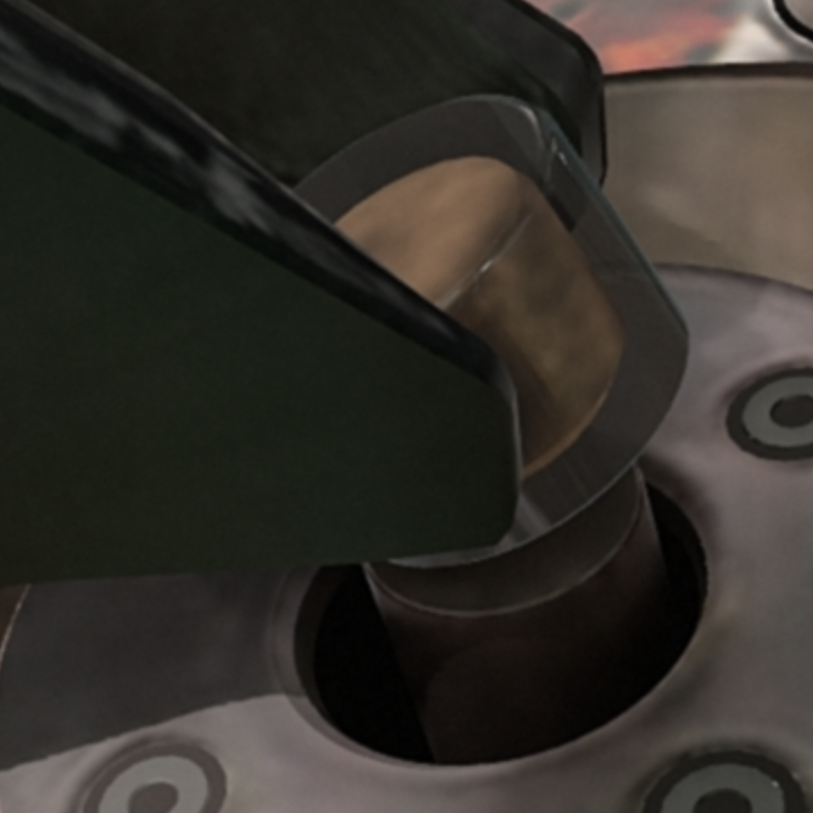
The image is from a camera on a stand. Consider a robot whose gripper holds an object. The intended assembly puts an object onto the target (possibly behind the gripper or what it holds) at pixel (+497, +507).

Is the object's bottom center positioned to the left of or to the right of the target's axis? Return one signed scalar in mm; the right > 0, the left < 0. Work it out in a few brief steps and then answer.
Bottom at (517,422), target at (497,507)
Gap along the axis ≈ 4.3 mm
Pushed straight on, it lands at (532,472)
Its miss has a component of 43.3 px to the right
Scale that way ≈ 15.88 px/mm
Offset = 43.3 / 15.88 = 2.7 mm
Answer: 2.7
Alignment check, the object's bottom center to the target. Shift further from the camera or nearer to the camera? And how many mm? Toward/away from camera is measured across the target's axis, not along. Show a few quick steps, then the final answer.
Bottom at (517,422), target at (497,507)
Gap along the axis ≈ 4.3 mm
Pushed straight on, it lands at (532,472)
Its miss has a component of 23.7 px further from the camera
Scale that way ≈ 10.37 px/mm
Offset = 23.7 / 10.37 = 2.3 mm
Answer: nearer, 2.3 mm
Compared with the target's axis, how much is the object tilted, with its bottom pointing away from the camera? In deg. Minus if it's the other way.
-5
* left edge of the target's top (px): (356,550)
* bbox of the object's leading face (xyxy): [351, 281, 693, 572]
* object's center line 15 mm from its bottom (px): (389,250)
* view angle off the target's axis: 49°
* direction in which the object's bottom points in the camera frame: [0.53, 0.68, 0.51]
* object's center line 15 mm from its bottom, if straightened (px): (461,231)
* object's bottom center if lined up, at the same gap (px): (482,457)
